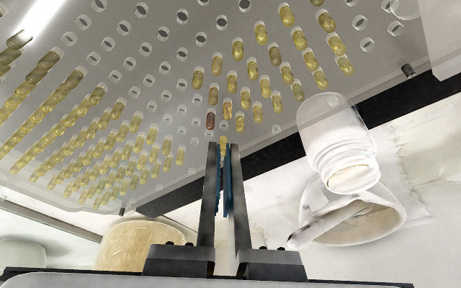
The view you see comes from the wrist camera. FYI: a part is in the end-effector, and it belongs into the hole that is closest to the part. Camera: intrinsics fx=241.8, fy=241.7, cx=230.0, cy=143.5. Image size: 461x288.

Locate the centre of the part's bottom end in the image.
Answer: (223, 136)
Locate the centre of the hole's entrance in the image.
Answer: (223, 127)
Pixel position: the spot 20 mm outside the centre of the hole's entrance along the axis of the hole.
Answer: (223, 146)
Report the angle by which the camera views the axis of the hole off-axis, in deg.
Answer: 42.5
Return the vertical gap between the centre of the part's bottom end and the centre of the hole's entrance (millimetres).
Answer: 4.7
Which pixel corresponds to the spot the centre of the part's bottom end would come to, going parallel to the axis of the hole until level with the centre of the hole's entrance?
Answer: (223, 132)
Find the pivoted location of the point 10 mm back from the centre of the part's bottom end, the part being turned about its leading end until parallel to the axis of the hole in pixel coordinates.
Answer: (223, 146)
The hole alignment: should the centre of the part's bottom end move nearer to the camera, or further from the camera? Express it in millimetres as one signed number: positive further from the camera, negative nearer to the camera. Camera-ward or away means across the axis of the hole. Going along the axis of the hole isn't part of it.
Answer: -5.1
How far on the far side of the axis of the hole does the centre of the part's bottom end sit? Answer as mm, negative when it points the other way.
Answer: 5.1
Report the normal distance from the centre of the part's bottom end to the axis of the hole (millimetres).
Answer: 5.1
